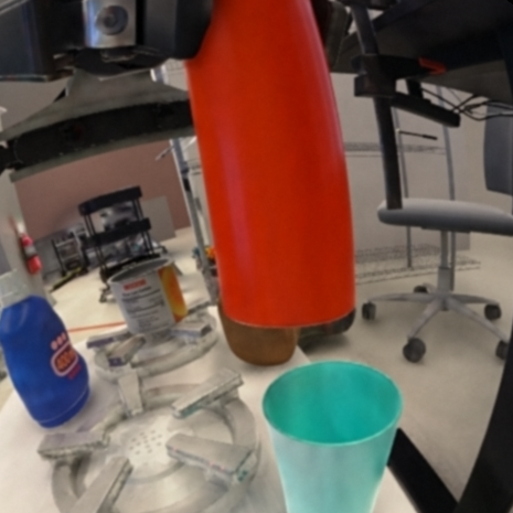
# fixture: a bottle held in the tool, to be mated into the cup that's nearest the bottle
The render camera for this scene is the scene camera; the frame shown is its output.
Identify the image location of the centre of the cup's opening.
[332, 396]

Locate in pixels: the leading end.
[289, 305]

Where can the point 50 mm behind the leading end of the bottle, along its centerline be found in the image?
[266, 118]

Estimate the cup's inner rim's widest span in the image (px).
134 px

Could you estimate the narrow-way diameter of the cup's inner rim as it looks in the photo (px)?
81 px

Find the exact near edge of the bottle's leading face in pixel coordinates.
[287, 329]

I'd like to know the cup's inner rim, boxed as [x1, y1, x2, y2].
[265, 361, 399, 443]

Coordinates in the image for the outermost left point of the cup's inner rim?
[264, 399]

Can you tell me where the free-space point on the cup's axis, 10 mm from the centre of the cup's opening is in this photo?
[331, 370]

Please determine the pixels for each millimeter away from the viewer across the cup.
1.7

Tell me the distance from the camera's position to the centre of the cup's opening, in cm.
11.9 cm

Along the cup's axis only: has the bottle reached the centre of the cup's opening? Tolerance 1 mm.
No

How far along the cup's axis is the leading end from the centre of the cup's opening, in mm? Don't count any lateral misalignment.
35.9 mm

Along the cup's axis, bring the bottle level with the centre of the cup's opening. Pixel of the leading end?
[300, 411]

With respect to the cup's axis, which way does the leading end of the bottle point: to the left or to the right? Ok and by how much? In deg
Left, 2.9°

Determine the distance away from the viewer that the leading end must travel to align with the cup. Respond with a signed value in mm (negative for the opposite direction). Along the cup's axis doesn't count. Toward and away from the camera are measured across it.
7.8

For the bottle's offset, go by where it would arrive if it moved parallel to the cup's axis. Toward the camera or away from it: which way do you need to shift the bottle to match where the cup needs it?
Away

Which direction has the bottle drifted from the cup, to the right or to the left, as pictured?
It has drifted to the left.

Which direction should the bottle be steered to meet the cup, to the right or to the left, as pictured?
It should be steered to the right.

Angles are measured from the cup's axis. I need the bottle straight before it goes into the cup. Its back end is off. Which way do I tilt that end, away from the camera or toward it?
Toward the camera.

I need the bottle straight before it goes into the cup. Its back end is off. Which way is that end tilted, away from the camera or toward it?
Away from the camera.

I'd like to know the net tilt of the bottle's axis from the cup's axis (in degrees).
4.4°
